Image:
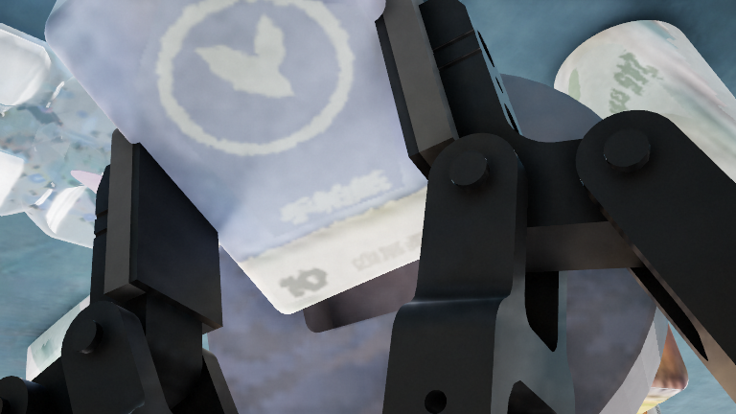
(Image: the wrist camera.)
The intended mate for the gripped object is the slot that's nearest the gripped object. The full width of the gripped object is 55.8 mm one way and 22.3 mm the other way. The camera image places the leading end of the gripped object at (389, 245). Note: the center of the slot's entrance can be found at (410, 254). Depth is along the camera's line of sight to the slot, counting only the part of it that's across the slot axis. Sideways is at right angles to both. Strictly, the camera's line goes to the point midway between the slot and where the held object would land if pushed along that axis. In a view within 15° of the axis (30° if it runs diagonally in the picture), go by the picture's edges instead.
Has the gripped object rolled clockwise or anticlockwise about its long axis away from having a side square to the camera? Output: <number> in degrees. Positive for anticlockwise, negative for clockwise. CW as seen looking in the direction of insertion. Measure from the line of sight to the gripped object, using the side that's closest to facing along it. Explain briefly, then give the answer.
Across its leading end, its midline runs from (283, 289) to (505, 197)
Square to the camera, that would run from (285, 316) to (492, 174)
So it's rolled about 21° clockwise
Final answer: -21
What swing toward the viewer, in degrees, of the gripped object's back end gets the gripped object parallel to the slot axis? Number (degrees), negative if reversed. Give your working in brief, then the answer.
If it were straight, the gripped object would be seen about 35° from end-on
It's seen about 55° from end-on
Its back end leans 55 - 35 = 20° away from the viewer, so its leading end points toward the viewer
Final answer: +20
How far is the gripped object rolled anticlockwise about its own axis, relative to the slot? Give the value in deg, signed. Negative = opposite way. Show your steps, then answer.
Across its leading end, its midline runs from (283, 289) to (505, 197)
Matched to the slot, that would run from (283, 288) to (505, 198)
So it's rolled about 1° anticlockwise
Final answer: +1
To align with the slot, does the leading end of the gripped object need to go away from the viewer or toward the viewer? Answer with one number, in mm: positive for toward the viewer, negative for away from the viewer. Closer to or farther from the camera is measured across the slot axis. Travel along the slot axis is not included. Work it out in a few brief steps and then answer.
Leading end at (389, 245), slot at (410, 254)
Gap along the axis ≈ 17.7 mm
Pushed straight in, it lands at (415, 280)
Its miss has a component of 24.1 px toward the viewer
Scale that way ≈ 3.61 px/mm
Offset = 24.1 / 3.61 = 6.7 mm
Final answer: -6.7
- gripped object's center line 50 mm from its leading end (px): (258, 55)
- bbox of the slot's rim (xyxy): [291, 175, 544, 331]
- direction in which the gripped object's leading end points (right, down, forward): [0.48, 0.70, 0.52]
